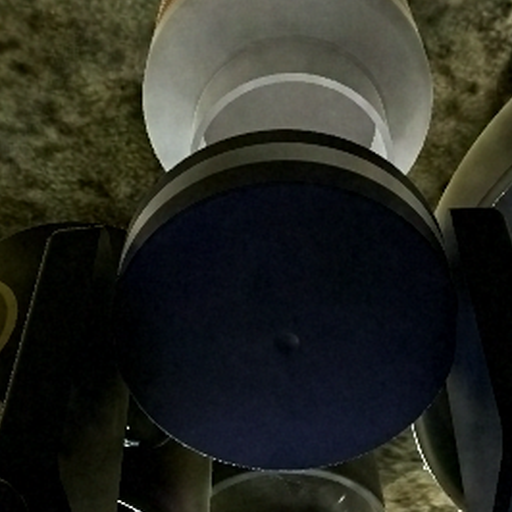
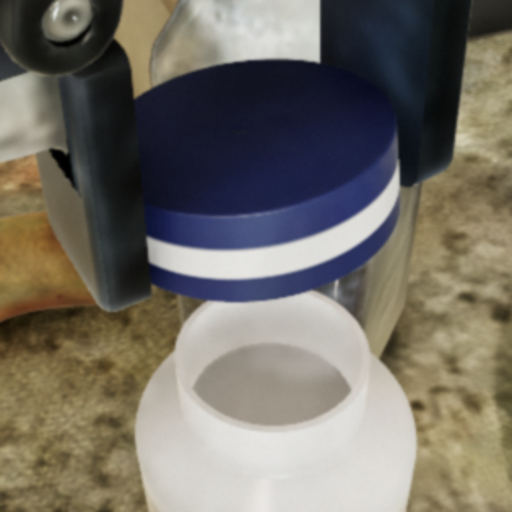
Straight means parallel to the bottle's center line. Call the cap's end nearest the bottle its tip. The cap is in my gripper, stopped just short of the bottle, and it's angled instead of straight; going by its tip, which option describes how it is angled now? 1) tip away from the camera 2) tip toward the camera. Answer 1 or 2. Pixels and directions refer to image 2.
2
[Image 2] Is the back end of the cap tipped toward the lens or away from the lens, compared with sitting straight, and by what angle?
Away from the lens, 5°
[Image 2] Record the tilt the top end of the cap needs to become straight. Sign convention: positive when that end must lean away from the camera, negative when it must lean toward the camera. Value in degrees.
-5°
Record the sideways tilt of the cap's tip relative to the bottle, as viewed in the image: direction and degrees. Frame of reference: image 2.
Right, 3°
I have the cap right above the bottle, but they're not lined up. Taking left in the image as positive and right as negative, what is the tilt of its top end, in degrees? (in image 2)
3°
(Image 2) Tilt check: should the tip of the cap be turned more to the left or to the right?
left
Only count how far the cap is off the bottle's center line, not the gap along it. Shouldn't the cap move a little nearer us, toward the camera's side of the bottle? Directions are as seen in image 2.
Yes
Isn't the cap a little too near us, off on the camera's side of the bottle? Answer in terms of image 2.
No
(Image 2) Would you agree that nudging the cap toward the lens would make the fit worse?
No
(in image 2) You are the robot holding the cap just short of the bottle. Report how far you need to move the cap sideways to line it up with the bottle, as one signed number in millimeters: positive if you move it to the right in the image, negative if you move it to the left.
+2.5 mm
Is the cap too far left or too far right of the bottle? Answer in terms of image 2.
left
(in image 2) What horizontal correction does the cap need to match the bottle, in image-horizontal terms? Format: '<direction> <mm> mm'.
right 2.5 mm
